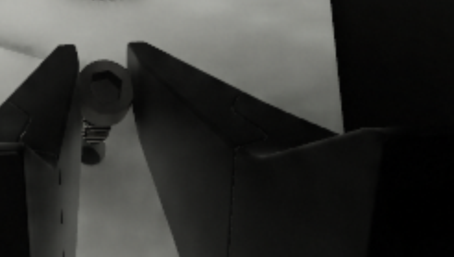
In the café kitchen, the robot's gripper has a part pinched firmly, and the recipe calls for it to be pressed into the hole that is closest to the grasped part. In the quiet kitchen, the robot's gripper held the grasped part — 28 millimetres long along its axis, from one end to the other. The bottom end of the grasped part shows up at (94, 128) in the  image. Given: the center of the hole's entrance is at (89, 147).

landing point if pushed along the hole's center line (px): (90, 142)
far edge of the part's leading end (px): (97, 113)
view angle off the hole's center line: 16.9°

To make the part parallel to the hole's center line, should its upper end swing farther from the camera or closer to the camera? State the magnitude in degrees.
0.3° farther
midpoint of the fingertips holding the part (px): (96, 65)
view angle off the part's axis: 18.8°
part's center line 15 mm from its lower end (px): (99, 107)
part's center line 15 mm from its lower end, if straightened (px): (99, 107)
